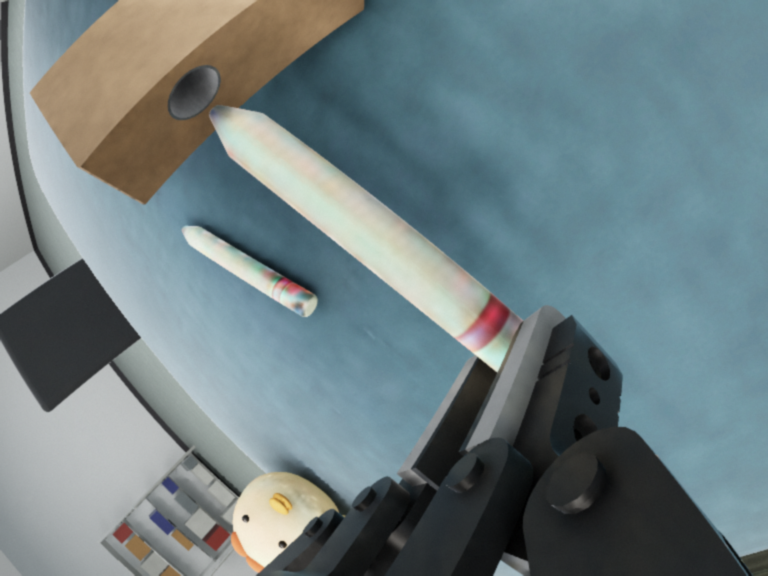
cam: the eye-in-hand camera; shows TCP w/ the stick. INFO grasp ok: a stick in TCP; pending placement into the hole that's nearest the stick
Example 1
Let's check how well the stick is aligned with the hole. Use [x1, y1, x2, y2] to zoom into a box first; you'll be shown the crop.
[120, 30, 350, 260]
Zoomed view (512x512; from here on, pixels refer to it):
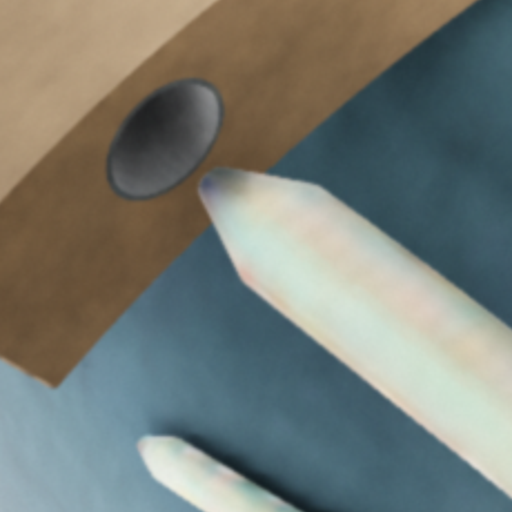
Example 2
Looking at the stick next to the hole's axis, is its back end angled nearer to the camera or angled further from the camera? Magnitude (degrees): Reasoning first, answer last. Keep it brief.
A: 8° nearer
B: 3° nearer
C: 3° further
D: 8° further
Leading end at (210, 180)
30 mm back along its center line: (424, 344)
If it were straight, that would be at (407, 357)
The difference has a component of 4.9 px further from the camera
At about 3.48 px/mm, that's 4.9 / 3.48 = 1.4 mm
Its back end leans asin(1.4 / 30) = 3° that way, so its leading end points nearer to the camera
=> C
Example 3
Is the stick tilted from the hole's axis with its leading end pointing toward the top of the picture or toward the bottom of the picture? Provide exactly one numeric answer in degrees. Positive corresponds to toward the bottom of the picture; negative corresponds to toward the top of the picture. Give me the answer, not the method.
4
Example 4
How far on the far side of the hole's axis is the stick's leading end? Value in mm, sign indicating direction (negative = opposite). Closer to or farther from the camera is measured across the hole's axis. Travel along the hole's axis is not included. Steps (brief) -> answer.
Leading end at (210, 180), hole at (166, 140)
Gap along the axis ≈ 6.4 mm
Pushed straight in, it lands at (176, 150)
Its miss has a component of 14.2 px further from the camera
Scale that way ≈ 5.71 px/mm
Offset = 14.2 / 5.71 = 2.5 mm
=> 2.5
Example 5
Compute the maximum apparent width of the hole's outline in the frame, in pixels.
133 px
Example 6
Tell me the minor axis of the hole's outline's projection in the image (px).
79 px
